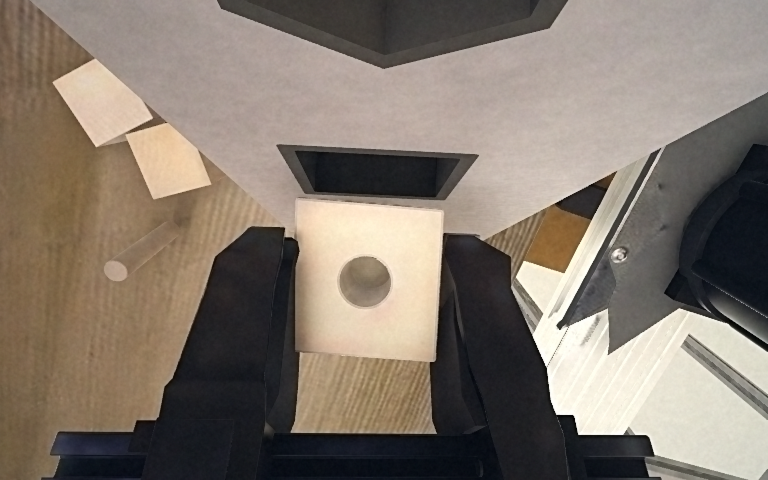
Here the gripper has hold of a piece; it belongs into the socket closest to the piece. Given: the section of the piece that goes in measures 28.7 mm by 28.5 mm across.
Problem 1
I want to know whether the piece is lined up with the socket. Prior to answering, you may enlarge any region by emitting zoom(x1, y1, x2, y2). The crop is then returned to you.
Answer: zoom(240, 80, 530, 370)
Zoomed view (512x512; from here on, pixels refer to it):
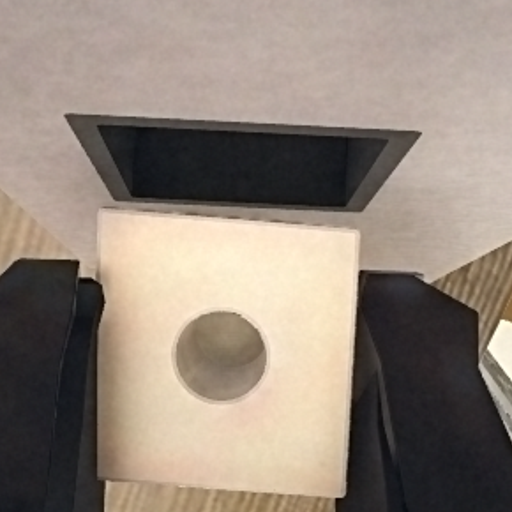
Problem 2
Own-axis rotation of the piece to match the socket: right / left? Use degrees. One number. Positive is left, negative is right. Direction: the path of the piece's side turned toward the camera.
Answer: -4
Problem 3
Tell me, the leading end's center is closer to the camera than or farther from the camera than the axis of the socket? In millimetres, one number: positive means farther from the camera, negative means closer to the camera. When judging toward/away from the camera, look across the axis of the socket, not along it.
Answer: -0.2
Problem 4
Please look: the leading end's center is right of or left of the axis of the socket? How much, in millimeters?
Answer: 0.2 mm left
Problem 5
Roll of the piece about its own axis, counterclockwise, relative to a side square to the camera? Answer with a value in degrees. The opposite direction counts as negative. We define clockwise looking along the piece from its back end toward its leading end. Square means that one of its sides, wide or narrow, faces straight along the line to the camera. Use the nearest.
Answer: 4
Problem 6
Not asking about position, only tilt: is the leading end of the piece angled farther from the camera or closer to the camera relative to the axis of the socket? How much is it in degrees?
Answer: 13° closer
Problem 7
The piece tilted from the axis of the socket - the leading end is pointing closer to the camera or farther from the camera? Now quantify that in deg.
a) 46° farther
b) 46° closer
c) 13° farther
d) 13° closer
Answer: d
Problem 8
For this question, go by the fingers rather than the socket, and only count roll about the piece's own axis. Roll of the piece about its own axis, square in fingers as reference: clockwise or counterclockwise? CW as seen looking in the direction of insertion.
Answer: counterclockwise
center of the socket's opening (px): (240, 172)
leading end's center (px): (237, 214)
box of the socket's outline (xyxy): [95, 124, 390, 207]
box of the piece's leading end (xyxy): [96, 206, 362, 222]
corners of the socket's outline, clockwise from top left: (95, 124), (390, 138), (345, 207), (131, 197)
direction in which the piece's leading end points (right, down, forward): [0.06, -0.99, -0.09]
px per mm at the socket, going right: 7.9
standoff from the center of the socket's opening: 5.5 mm
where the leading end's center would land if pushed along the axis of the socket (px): (239, 172)
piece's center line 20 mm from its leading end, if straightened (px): (230, 375)
